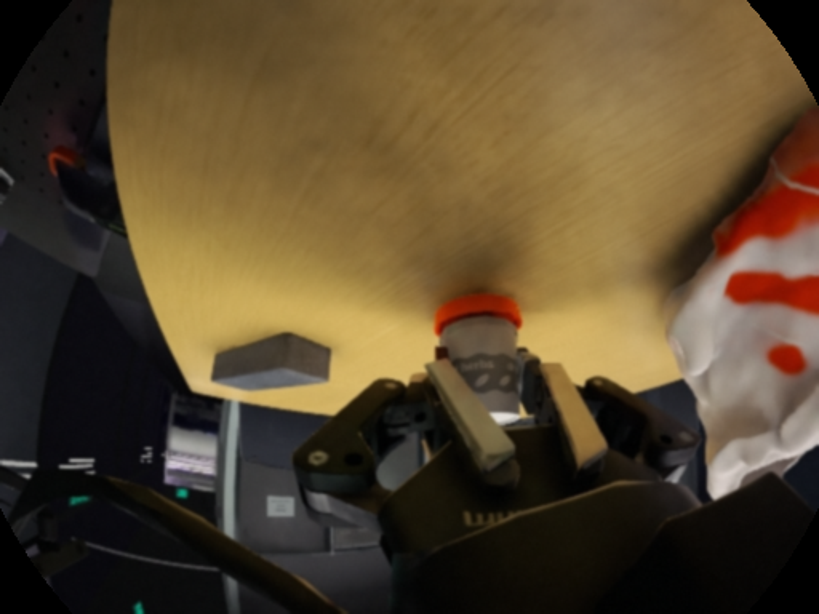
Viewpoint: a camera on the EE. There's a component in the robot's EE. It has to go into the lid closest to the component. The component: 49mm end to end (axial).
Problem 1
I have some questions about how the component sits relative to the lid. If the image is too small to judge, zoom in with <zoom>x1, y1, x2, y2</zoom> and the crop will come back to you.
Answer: <zoom>400, 270, 560, 430</zoom>
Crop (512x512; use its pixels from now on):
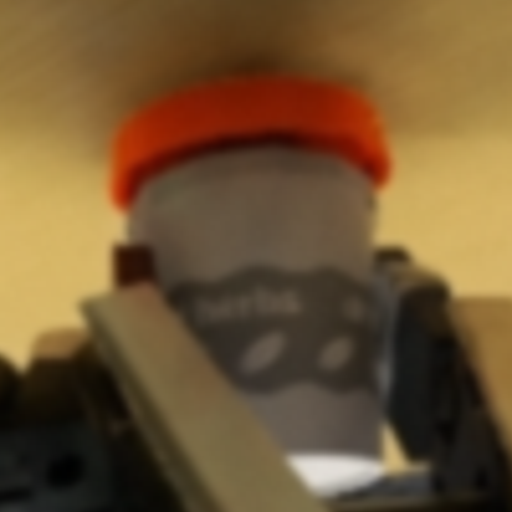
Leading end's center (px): (252, 211)
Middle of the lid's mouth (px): (252, 188)
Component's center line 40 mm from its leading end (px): (269, 427)
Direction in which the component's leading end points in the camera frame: [0.02, -0.84, 0.54]
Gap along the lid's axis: 4.3 mm
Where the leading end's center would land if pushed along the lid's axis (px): (250, 189)

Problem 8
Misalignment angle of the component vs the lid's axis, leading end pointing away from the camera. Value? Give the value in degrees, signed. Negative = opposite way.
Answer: +7
